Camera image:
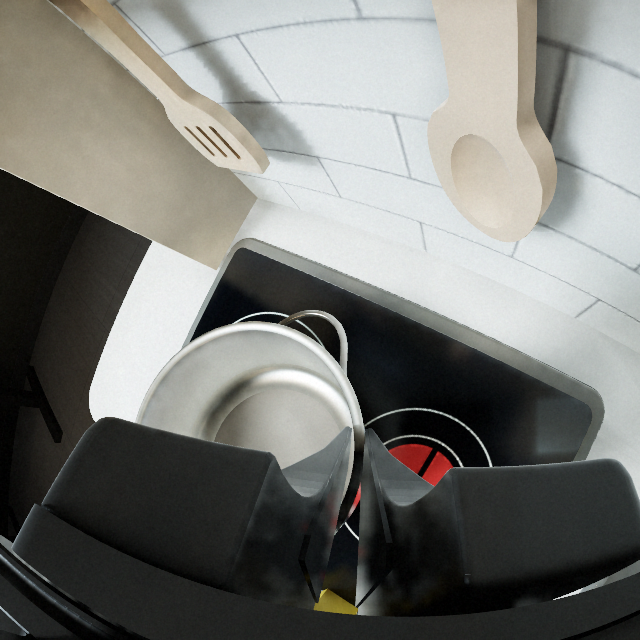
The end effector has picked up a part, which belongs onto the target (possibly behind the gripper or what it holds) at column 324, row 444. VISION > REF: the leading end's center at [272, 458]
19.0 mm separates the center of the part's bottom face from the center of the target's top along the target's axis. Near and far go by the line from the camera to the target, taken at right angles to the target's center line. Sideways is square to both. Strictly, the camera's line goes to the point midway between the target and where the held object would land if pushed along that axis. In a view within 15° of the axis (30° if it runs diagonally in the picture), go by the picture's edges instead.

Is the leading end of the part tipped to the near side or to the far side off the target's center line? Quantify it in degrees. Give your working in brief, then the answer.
Leading end at [272, 458]
50 mm back along its center line: [226, 444]
If it were straight, that would be at [216, 472]
The difference has a component of 14.1 px to the near side
At about 1.69 px/mm, that's 14.1 / 1.69 = 8.3 mm
Its rear end leans asin(8.3 / 50) = 10° that way, so its leading end points to the far side
Final answer: 10° to the far side

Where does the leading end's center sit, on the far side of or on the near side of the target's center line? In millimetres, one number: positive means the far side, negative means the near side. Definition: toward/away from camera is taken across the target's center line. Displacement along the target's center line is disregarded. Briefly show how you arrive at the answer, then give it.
Leading end at [272, 458], target at [324, 444]
Gap along the axis ≈ 19.0 mm
Pushed straight on, it lands at [288, 454]
Its miss has a component of 37.2 px to the far side
Scale that way ≈ 1.48 px/mm
Offset = 37.2 / 1.48 = 25.1 mm
Final answer: 25.1

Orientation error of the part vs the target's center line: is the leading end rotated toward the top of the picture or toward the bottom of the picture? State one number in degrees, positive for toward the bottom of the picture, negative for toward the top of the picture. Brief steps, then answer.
Leading end at [272, 458]
50 mm back along its center line: [226, 444]
If it were straight, that would be at [216, 472]
The difference has a component of 24.7 px toward the top of the picture
At about 2.23 px/mm, that's 24.7 / 2.23 = 11.1 mm
Its rear end leans asin(11.1 / 50) = 13° that way, so its leading end points toward the bottom of the picture
Final answer: 13
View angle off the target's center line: 23°
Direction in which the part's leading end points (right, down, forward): [0.29, 0.48, 0.83]
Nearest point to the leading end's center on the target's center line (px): [311, 449]
